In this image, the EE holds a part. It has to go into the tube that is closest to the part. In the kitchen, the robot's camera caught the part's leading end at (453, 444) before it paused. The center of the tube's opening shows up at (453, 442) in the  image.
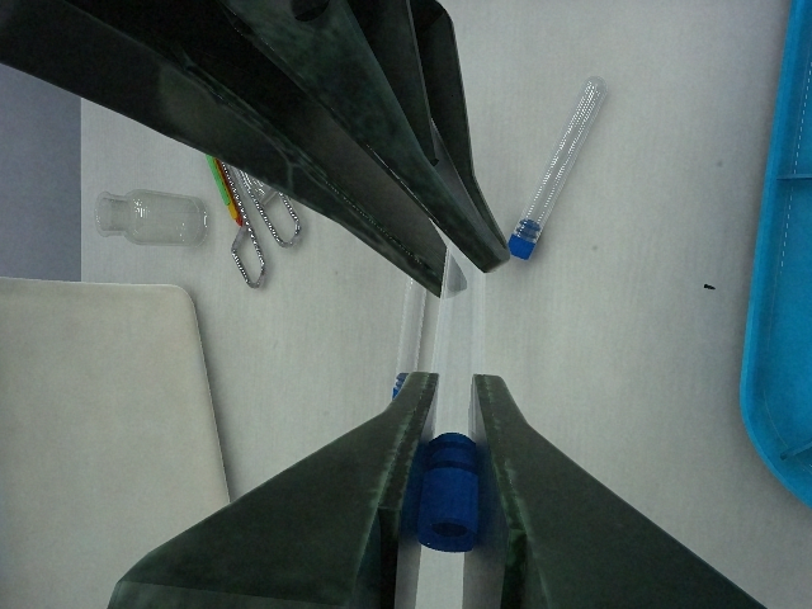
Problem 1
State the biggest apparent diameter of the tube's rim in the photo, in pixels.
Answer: 54 px

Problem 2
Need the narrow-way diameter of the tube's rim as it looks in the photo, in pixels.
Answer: 35 px

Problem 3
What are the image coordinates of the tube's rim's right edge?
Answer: (480, 445)

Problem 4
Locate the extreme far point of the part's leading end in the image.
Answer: (452, 459)

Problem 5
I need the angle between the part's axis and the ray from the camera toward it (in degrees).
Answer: 55°

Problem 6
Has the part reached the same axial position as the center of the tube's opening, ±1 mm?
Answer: yes

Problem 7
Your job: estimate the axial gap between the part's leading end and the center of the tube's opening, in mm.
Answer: 1 mm

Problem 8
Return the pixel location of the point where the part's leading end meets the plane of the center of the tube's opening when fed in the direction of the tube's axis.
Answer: (453, 441)

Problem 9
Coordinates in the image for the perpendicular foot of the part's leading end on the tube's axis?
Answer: (452, 445)

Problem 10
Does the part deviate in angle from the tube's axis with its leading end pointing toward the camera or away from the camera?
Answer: toward

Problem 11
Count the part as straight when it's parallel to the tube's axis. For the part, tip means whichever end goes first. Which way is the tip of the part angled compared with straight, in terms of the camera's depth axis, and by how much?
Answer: Toward the camera, 5°

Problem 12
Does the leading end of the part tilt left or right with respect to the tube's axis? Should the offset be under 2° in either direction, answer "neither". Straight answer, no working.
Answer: neither

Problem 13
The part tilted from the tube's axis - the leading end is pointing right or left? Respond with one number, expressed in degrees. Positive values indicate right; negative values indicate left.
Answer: -1
